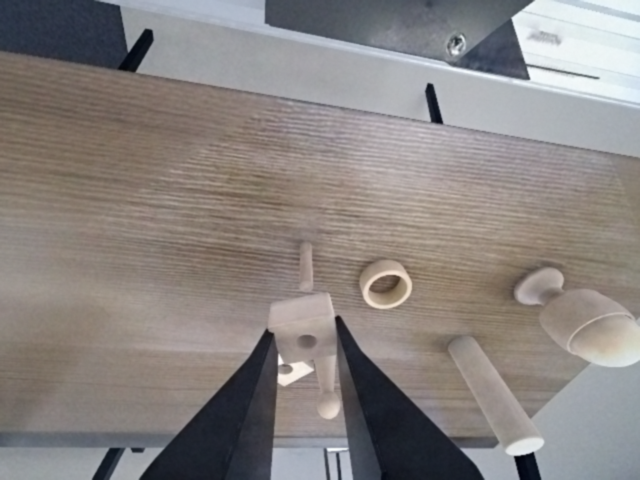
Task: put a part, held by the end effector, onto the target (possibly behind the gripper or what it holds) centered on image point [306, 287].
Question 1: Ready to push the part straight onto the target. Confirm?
Yes. It's lined up and straight, so guide it straight on.
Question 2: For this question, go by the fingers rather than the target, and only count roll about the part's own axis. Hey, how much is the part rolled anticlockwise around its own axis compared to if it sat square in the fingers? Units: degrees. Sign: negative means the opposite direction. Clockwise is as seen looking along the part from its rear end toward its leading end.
10.1
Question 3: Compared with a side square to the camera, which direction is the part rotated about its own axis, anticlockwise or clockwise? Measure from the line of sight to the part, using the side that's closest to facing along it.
anticlockwise
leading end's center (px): (306, 316)
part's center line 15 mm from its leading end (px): (306, 340)
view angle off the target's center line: 39.8°
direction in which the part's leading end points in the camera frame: [-0.07, -0.50, 0.87]
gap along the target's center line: 24.3 mm
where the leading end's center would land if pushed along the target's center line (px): (305, 286)
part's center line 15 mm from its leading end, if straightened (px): (306, 340)
